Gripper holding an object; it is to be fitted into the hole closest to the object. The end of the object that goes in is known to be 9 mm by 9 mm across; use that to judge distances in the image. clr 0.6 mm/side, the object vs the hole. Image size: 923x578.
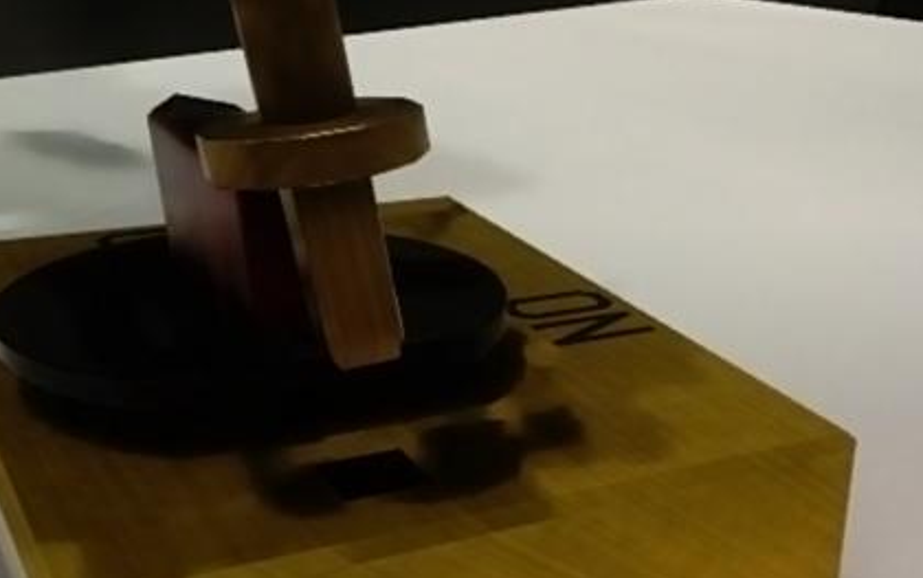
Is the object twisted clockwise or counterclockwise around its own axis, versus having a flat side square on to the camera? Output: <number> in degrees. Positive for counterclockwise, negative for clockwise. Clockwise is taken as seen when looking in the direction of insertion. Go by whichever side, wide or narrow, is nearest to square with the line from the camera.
10
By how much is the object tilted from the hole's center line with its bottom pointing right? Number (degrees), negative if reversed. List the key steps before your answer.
Bottom at (363, 357)
30 mm back along its center line: (302, 86)
If it were straight, that would be at (336, 86)
The difference has a component of 33.9 px left
At about 9.58 px/mm, that's 33.9 / 9.58 = 3.5 mm
Its top leans asin(3.5 / 30) = 7° that way, so its bottom points right
Answer: 7
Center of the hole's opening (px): (373, 474)
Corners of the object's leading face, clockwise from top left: (323, 355), (387, 341), (404, 358), (338, 373)
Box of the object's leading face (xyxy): [323, 341, 404, 373]
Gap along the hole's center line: 15.4 mm
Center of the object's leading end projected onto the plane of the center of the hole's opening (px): (375, 474)
